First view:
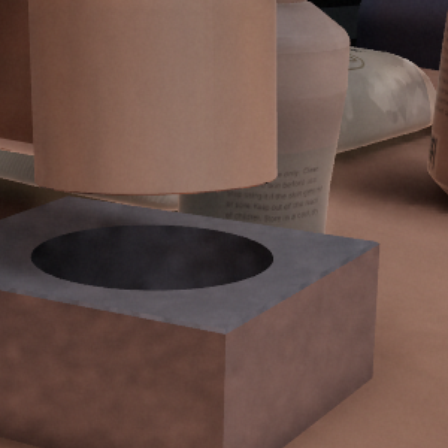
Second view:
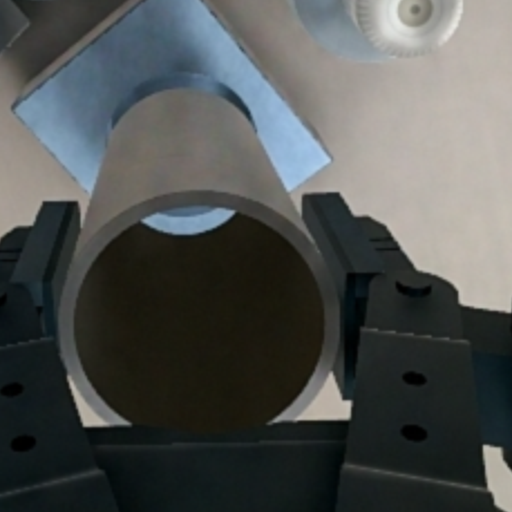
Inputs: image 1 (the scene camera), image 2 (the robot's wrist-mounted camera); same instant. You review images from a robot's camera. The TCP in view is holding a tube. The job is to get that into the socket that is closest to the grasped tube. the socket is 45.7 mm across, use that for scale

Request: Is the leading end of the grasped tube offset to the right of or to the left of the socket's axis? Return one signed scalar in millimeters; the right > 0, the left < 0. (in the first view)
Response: +0.6

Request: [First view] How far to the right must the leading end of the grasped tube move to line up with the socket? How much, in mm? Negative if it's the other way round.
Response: -0.6

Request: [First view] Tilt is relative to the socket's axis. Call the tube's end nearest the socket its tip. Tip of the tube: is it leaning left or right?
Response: Right.

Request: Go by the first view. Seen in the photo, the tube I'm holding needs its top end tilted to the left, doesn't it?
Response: No

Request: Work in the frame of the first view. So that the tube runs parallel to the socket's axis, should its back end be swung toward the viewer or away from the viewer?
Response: toward

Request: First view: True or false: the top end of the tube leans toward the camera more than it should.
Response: False
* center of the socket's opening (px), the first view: (151, 255)
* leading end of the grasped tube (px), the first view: (155, 178)
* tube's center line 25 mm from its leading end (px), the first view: (152, 42)
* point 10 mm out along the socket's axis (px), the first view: (152, 203)
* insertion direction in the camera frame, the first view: [0.00, 0.96, 0.28]
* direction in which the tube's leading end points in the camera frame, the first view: [0.03, 0.98, 0.19]
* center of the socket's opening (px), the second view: (181, 146)
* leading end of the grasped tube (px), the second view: (183, 166)
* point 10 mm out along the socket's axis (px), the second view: (182, 157)
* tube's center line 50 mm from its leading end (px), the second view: (189, 226)
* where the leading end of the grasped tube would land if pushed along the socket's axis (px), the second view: (182, 149)
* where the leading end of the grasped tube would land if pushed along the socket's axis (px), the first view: (154, 256)

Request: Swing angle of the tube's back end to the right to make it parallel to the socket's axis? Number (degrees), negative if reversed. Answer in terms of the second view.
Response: -0.6
